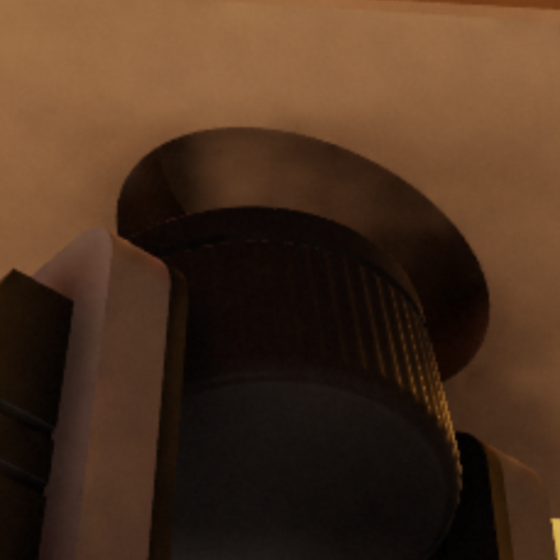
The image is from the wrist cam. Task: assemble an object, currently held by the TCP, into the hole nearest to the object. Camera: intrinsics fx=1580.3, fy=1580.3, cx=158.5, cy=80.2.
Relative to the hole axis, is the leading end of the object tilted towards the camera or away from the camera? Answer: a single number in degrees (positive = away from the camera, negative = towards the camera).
14
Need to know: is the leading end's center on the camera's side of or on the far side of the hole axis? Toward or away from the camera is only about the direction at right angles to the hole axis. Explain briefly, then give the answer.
Leading end at [238, 346], hole at [296, 272]
Gap along the axis ≈ 7.5 mm
Pushed straight in, it lands at [267, 278]
Its miss has a component of 17.4 px away from the camera
Scale that way ≈ 7.39 px/mm
Offset = 17.4 / 7.39 = 2.4 mm
So: Far side
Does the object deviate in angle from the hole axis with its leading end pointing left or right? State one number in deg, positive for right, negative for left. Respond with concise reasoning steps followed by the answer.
Leading end at [238, 346]
10 mm back along its center line: [250, 439]
If it were straight, that would be at [196, 444]
The difference has a component of 47.1 px right
At about 13.16 px/mm, that's 47.1 / 13.16 = 3.6 mm
Its tail end leans asin(3.6 / 10) = 21° that way, so its leading end points left
So: -21
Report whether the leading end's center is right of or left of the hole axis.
Left
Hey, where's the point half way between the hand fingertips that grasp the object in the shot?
[246, 475]
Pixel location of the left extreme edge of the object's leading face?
[57, 316]
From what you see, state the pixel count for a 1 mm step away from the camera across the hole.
7.5
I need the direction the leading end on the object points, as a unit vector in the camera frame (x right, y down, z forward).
[-0.05, -0.57, 0.82]
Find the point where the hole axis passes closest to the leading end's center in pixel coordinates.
[268, 340]
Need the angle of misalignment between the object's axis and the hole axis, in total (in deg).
25
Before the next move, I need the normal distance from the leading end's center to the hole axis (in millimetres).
3.1
